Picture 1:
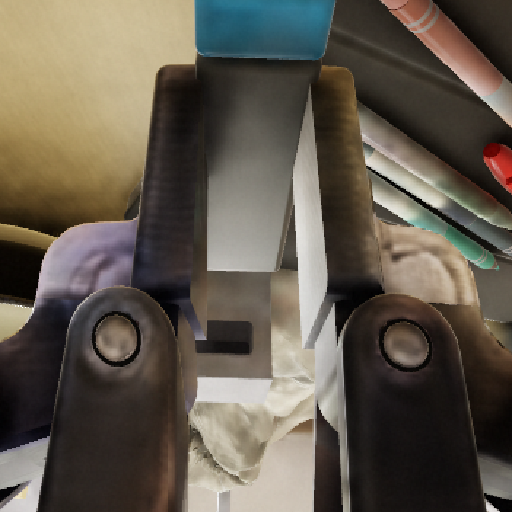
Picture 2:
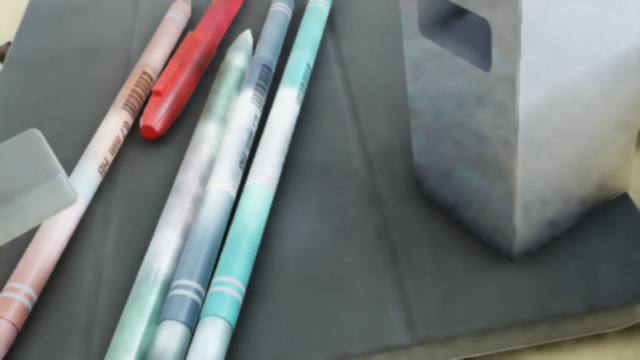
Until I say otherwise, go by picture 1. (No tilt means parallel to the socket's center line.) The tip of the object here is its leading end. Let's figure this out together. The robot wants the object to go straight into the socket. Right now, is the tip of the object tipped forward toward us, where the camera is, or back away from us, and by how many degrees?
Forward toward us, 5 degrees.

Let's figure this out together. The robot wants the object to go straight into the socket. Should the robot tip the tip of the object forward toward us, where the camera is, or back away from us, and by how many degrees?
Back away from us, 5 degrees.

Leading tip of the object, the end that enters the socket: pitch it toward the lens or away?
Away

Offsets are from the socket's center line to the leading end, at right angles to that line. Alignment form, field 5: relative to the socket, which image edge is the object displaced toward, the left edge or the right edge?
Right edge

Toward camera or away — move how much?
8 mm away from the camera.
